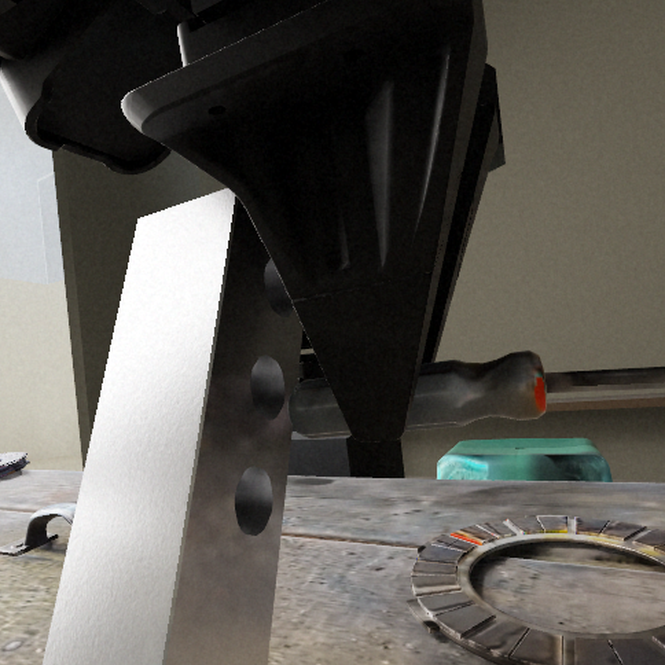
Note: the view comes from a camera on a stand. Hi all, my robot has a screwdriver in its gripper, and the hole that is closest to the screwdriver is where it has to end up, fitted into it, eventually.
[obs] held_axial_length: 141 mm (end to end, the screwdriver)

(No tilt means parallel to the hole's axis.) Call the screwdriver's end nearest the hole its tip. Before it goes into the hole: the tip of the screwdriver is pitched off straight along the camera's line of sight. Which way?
Toward the lens
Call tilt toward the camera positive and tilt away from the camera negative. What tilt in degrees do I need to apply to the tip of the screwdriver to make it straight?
-6°
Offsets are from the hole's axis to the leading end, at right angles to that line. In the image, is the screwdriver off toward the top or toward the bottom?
Bottom
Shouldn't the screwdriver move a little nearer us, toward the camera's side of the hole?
Yes
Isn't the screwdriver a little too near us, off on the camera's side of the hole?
No
